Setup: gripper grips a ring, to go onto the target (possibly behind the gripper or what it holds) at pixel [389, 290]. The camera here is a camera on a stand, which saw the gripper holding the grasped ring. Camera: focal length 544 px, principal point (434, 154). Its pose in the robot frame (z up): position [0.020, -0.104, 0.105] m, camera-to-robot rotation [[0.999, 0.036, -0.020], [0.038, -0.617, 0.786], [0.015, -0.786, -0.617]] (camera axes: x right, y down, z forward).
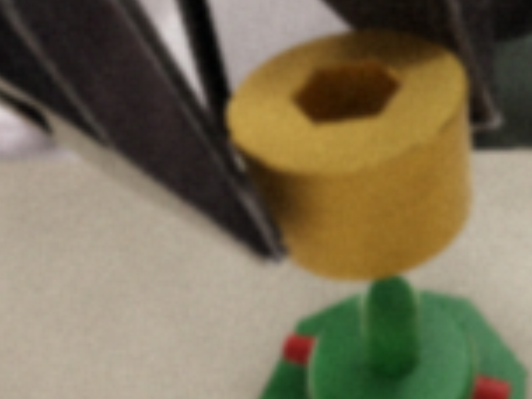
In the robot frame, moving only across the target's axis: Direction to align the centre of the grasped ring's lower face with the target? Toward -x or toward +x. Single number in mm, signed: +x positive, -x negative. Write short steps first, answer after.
Move to the right ≈ 1.5 mm, along [0.99, 0.16, 0.00]
Move away from the viewer ≈ -1.9 mm, along [-0.16, 0.99, 0.00]
x: 1.5 × 0.99 + -1.9 × -0.16 = 1.8 mm
=> 1.8
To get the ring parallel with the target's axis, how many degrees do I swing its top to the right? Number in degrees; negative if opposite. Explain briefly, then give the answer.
Bottom at (372, 197)
10 mm back along its center line: (358, 138)
If it were straight, that would be at (367, 135)
The difference has a component of 9.4 px to the left
At about 8.63 px/mm, that's 9.4 / 8.63 = 1.1 mm
Its top leans asin(1.1 / 10) = 6° that way, so its bottom points to the right
=> 6
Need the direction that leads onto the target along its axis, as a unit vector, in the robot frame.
[0.00, 0.00, -1.00]
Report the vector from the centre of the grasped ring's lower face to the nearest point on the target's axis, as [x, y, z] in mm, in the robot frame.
[1.8, -1.6, 0.0]
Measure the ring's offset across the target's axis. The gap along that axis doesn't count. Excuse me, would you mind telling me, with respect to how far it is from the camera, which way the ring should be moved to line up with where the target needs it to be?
Nearer the camera
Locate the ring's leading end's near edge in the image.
(377, 281)
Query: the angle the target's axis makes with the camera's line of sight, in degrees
38°
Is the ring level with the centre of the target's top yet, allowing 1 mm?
no
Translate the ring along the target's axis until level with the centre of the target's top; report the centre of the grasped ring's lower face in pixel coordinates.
(378, 280)
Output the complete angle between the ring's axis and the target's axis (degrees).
7°
